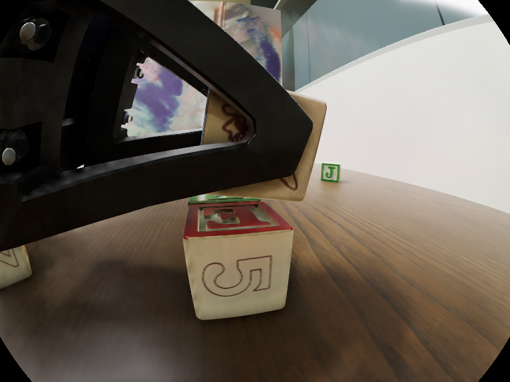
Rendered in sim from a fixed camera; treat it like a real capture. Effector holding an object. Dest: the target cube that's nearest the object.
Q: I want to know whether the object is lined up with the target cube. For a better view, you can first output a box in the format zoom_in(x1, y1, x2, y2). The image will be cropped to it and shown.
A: zoom_in(120, 90, 330, 300)
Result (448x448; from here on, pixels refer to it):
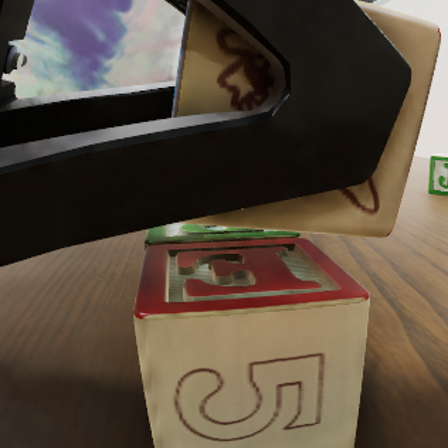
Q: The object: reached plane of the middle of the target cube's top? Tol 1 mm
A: No
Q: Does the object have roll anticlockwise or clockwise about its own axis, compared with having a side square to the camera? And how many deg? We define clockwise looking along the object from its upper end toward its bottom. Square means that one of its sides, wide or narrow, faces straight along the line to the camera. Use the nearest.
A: Anticlockwise, 13.0 deg
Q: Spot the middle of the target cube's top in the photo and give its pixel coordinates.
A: (240, 266)
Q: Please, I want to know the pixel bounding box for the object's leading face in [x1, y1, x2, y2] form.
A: [161, 157, 389, 243]
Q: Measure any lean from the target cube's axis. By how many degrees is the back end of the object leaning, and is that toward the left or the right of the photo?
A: 8.6°, toward the right.
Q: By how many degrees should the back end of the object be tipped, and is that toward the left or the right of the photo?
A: 8.6°, toward the left.
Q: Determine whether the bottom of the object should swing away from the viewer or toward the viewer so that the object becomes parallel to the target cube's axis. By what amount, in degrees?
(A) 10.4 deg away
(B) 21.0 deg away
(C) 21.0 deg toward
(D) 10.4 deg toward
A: D
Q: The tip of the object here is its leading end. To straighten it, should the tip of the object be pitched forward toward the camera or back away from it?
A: The tip should be pitched forward toward the camera.
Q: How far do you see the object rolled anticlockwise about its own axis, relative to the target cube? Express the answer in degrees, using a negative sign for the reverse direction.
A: -0.9
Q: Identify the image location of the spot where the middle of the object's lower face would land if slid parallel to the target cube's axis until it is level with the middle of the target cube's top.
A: (263, 255)
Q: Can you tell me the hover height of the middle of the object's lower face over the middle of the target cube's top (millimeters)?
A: 10.0 mm
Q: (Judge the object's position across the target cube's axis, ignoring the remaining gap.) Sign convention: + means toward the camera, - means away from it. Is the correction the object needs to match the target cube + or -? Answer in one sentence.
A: The correction is +.
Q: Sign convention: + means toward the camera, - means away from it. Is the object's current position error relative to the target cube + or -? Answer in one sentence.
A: The error is -.
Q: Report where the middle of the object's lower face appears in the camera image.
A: (263, 194)
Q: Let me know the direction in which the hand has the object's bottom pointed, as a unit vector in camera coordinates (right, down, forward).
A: [-0.18, 0.91, 0.37]
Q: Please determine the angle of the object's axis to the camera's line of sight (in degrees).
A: 70.4 deg
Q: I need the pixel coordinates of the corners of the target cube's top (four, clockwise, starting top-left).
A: (144, 243), (308, 235), (379, 296), (128, 316)
